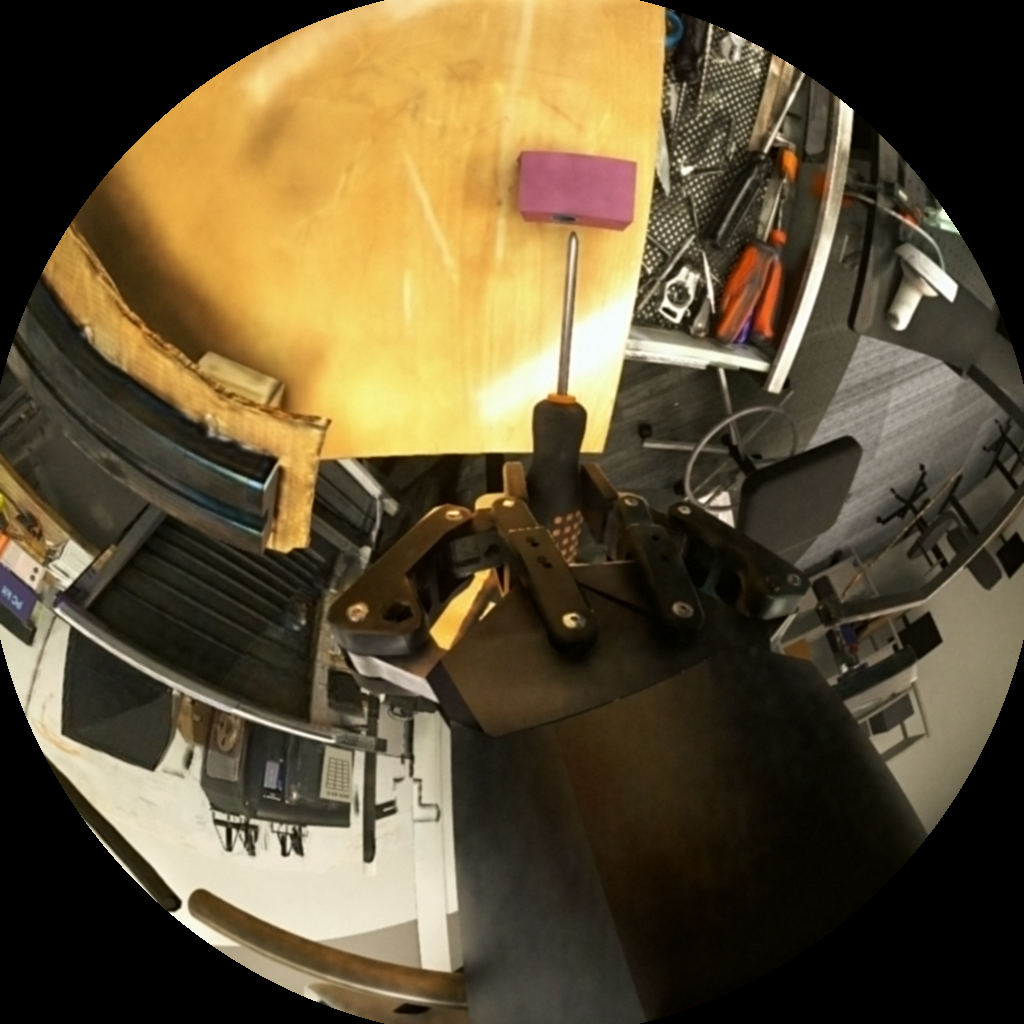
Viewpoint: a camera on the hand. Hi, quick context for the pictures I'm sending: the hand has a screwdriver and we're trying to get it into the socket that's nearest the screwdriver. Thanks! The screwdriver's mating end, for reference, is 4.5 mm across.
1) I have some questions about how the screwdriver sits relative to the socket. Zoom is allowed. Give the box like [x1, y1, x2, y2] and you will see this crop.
[520, 190, 640, 310]
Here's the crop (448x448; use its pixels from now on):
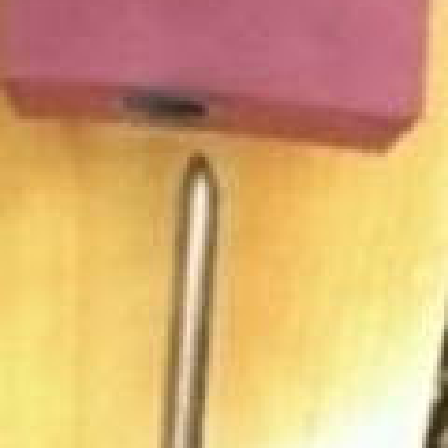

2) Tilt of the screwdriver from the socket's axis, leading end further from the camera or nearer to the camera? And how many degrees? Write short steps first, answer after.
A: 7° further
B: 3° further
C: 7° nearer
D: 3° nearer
If it were straight, the screwdriver would be seen about 80° from end-on
It's seen about 73° from end-on
Its back end leans 80 - 73 = 7° nearer to the camera, so its leading end points further from the camera
Final answer: A

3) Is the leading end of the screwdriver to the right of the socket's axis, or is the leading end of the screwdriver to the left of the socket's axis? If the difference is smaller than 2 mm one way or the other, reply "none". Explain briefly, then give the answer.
Leading end at (199,156), socket at (165,107)
Gap along the axis ≈ 6.2 mm
Pushed straight in, it lands at (203,104)
Its miss has a component of 37.6 px to the right
Scale that way ≈ 9.45 px/mm
Offset = 37.6 / 9.45 = 4.0 mm
Final answer: right

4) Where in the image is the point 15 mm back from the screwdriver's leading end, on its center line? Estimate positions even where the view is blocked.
(191,282)

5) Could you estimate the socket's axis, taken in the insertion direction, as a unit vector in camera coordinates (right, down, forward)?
[0.05, -0.82, -0.56]

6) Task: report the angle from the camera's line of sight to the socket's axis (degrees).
78

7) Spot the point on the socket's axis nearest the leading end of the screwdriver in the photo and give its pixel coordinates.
(162,158)
